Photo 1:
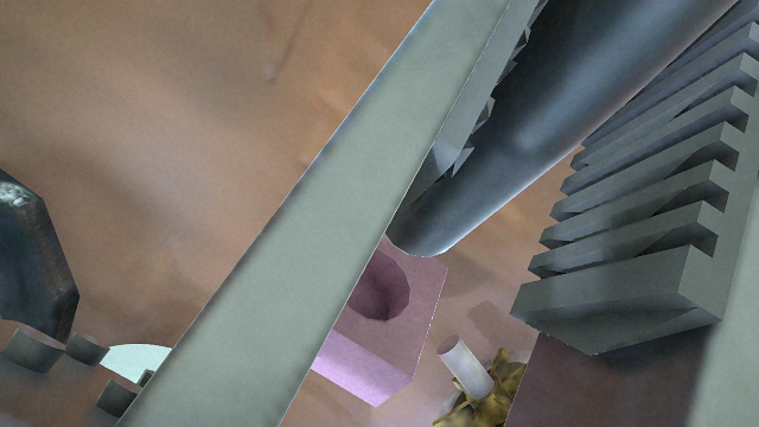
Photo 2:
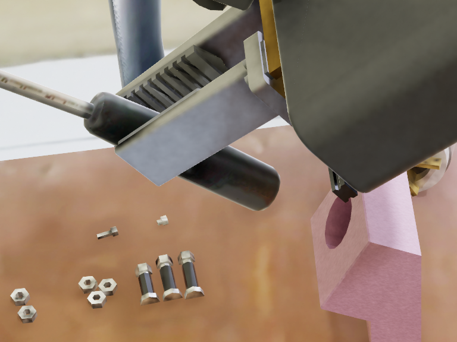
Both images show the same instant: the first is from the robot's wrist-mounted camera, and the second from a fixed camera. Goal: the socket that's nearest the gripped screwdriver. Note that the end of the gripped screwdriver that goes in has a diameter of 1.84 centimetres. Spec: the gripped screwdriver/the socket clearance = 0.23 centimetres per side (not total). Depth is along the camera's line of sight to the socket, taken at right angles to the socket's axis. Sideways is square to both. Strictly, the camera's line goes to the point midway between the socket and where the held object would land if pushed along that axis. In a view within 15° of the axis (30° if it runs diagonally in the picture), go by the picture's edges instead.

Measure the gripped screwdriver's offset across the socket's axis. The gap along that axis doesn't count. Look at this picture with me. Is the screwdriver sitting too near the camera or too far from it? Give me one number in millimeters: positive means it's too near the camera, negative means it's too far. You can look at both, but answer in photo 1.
+9 mm

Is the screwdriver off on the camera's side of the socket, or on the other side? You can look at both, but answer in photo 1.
the camera's side

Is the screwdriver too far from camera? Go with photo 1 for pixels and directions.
No

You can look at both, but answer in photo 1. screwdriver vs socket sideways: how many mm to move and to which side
2 mm, right

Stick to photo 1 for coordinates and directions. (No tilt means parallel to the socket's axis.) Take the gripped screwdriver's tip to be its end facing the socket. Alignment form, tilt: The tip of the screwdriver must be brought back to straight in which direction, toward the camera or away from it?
The tip must be brought back 11° toward the camera.

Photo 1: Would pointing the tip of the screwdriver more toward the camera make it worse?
No

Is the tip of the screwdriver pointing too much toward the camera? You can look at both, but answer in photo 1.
No
